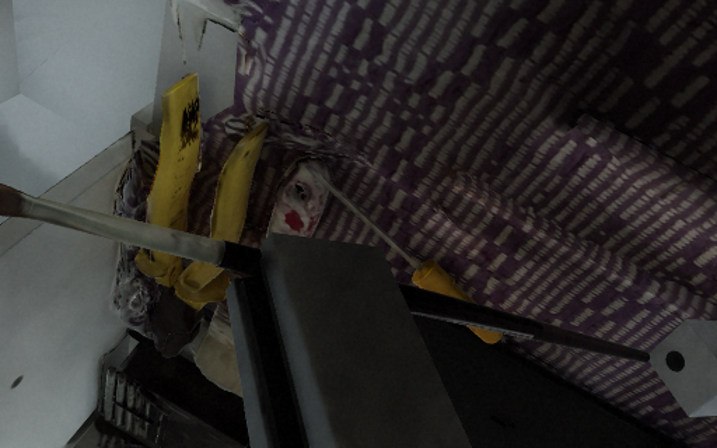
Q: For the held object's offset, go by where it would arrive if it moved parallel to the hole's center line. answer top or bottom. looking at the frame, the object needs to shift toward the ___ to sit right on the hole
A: bottom
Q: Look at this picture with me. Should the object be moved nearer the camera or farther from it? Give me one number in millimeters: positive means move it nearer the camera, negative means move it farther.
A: +5.9 mm
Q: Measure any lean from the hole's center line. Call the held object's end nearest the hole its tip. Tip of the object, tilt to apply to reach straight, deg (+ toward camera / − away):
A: 10°
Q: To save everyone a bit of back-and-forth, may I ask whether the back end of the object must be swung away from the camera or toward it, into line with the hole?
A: Away
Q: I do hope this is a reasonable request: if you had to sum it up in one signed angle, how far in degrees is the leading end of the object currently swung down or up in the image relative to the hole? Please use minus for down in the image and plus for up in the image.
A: -7°
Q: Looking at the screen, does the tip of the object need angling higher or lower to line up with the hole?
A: Higher
